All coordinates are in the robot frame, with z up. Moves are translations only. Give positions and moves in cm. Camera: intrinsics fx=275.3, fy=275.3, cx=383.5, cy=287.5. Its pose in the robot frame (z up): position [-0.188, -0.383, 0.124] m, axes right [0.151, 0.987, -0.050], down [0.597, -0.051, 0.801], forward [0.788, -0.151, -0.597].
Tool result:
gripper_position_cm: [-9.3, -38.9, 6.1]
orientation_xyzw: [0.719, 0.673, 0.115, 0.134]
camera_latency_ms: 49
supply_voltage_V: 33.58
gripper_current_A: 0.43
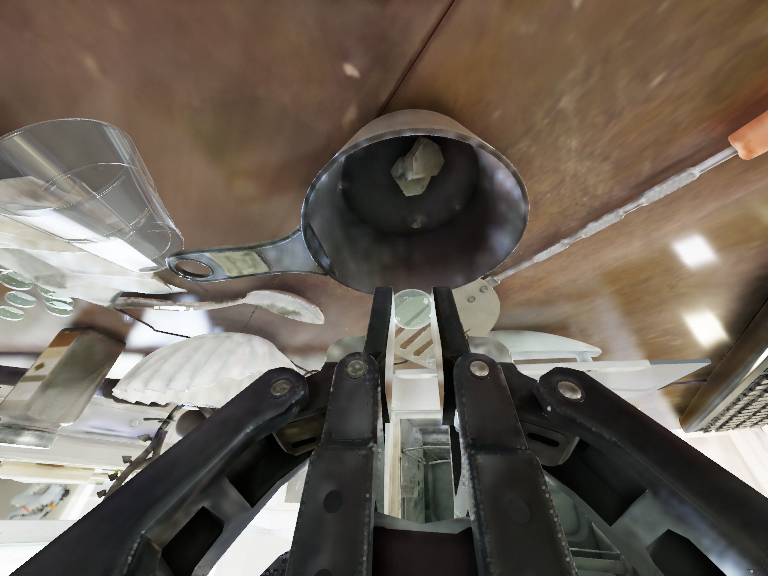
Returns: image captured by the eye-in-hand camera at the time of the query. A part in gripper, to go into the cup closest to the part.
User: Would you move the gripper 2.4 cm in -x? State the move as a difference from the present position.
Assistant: [-2.4, 0.0, 0.0]
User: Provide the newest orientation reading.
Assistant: [0.719, 0.673, 0.115, 0.134]
